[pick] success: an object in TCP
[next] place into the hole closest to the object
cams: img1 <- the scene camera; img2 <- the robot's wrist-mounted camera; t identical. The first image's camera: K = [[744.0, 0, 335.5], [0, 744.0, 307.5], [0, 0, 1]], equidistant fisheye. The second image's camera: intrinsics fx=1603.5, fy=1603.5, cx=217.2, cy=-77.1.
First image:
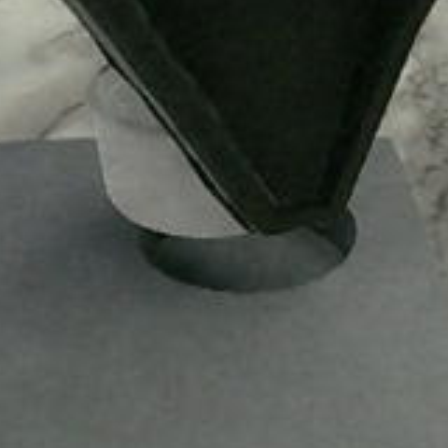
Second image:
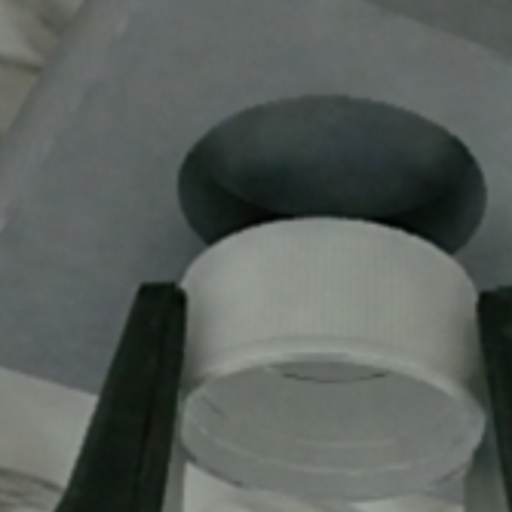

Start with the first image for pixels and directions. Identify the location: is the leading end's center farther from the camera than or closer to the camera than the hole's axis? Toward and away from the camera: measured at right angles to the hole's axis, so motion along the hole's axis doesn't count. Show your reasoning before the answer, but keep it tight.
The first image: leading end at [218, 175], hole at [245, 223]
The second image: leading end at [327, 294], hole at [330, 197]
Let g be the gap along the axis, d the offset away from the first image's camera, and s the offset to the right in the first image
s ≈ -3.9 mm
In the first image it looks 6.4 mm out along the axis: 0.84 g + 0.55 d + 0.01 s = 6.4
In the second image it looks 0.0 mm across the axis (right is positive): -0.89 d + 0.45 s = 0.0
Solving: g = 9.0 mm, d = -2.0 mm
So: Closer

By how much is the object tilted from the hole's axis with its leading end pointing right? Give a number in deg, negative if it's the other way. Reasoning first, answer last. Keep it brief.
Leading end at [218, 175]
10 mm back along its center line: [213, 109]
If it were straight, that would be at [217, 107]
The difference has a component of 4.5 px left
At about 7.88 px/mm, that's 4.5 / 7.88 = 0.6 mm
Its back end leans asin(0.6 / 10) = 3° that way, so its leading end points right
So: 3
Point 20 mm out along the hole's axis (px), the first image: [248, 93]
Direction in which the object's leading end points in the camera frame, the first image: [-0.03, 0.74, 0.67]
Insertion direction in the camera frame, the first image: [-0.08, 0.77, 0.63]
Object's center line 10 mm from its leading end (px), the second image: [326, 386]
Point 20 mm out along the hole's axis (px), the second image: [326, 368]
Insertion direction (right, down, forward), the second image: [0.07, -0.68, 0.73]
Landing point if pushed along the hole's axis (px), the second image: [329, 222]
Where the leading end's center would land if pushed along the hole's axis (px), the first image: [218, 230]
